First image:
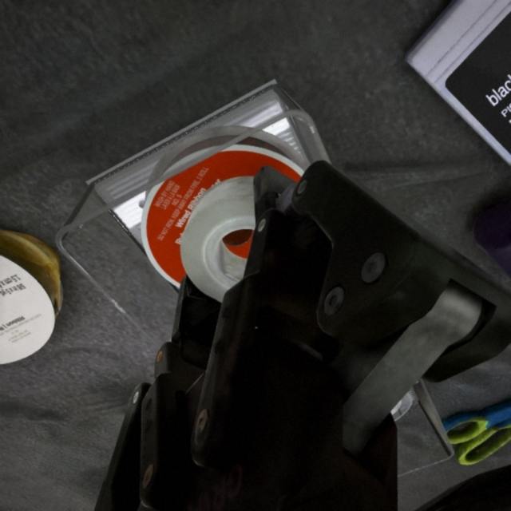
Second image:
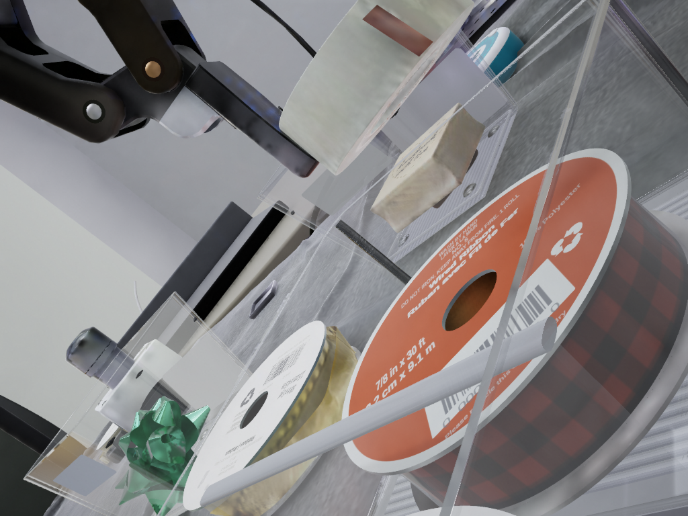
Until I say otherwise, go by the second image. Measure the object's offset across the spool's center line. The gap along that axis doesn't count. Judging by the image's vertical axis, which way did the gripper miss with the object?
Up

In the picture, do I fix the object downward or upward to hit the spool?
Fix it downward in the picture.

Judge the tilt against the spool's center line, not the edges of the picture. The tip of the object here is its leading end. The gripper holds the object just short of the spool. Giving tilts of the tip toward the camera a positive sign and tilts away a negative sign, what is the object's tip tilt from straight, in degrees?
+10°

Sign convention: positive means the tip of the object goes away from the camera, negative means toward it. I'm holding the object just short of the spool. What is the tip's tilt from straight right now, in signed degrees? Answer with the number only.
-10

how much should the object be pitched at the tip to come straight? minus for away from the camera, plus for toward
-10°
